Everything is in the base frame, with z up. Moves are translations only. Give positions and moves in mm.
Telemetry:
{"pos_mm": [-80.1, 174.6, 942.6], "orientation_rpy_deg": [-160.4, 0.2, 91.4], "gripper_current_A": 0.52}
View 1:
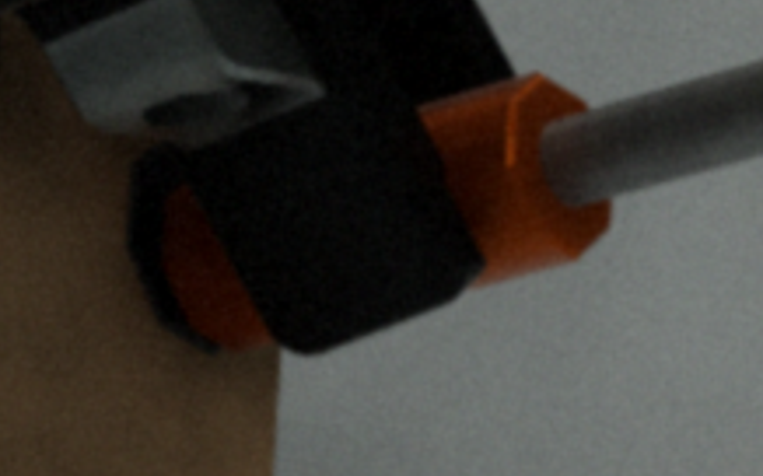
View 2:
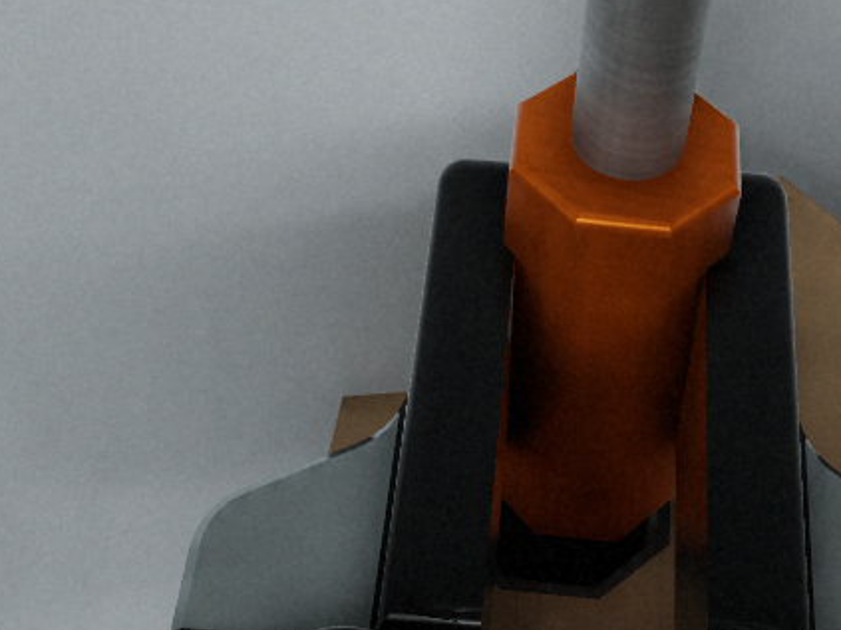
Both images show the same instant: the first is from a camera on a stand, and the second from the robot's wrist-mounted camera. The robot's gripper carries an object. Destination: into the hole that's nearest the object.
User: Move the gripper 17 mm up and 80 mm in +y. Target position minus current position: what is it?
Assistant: [0.0, 80.0, 17.0]
